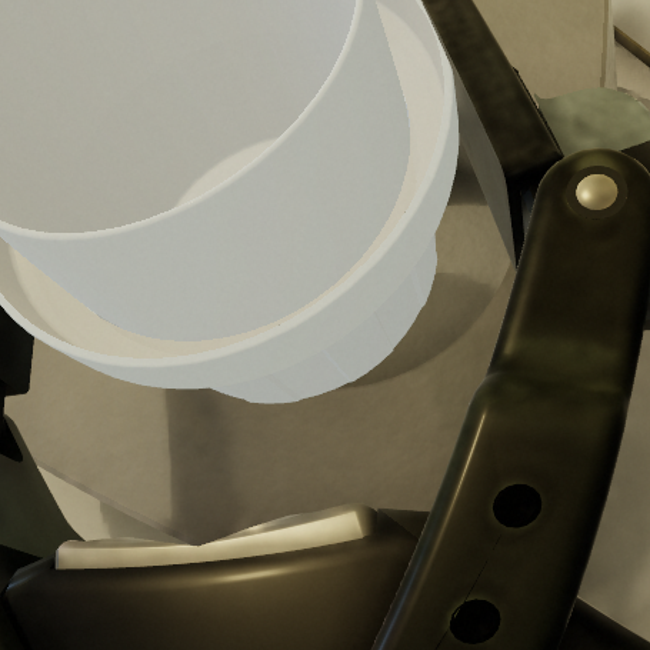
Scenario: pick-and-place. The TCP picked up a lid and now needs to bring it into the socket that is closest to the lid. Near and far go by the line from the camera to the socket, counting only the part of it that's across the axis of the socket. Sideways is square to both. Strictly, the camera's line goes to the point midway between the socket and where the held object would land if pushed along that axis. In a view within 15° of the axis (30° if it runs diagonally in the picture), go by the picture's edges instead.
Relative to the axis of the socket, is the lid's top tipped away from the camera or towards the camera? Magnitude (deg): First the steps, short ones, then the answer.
Lower end at (284,257)
50 mm back along its center line: (176,98)
If it were straight, that would be at (144,102)
The difference has a component of 15.2 px towards the camera
At about 4.63 px/mm, that's 15.2 / 4.63 = 3.3 mm
Its top leans asin(3.3 / 50) = 4° that way, so its lower end points away from the camera
Answer: Towards, 4°
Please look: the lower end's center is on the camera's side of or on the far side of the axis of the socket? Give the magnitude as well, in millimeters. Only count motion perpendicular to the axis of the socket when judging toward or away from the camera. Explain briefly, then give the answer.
Lower end at (284,257), socket at (347,222)
Gap along the axis ≈ 5.5 mm
Pushed straight in, it lands at (295,268)
Its miss has a component of 3.5 px towards the camera
Scale that way ≈ 4.21 px/mm
Offset = 3.5 / 4.21 = 0.8 mm
Answer: Camera's side, 0.8 mm
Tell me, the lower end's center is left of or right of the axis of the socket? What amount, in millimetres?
Left, 13.6 mm
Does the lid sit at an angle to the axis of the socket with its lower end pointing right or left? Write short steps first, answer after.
Lower end at (284,257)
50 mm back along its center line: (176,98)
If it were straight, that would be at (144,102)
The difference has a component of 28.4 px right
At about 7.29 px/mm, that's 28.4 / 7.29 = 3.9 mm
Its top leans asin(3.9 / 50) = 4° that way, so its lower end points left
Answer: Left
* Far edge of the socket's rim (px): (266,129)
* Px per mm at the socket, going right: 5.1
